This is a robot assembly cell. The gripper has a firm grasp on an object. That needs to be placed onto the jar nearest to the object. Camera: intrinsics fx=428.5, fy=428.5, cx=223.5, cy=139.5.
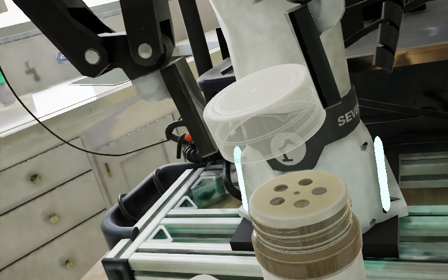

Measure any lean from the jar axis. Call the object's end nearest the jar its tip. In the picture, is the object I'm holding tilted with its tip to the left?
No

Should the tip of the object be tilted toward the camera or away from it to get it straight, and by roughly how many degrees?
Toward the camera, 6°

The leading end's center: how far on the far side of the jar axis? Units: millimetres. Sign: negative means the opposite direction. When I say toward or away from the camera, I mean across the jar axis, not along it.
6

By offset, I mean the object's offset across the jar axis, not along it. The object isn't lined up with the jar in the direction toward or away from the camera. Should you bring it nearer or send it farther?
Nearer
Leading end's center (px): (271, 130)
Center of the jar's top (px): (296, 192)
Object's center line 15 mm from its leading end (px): (257, 97)
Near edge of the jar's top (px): (303, 218)
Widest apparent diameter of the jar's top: 100 px
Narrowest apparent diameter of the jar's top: 48 px
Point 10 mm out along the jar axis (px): (291, 170)
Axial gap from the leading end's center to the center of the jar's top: 26 mm
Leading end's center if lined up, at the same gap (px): (283, 133)
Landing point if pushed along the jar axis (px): (284, 187)
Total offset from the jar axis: 8 mm
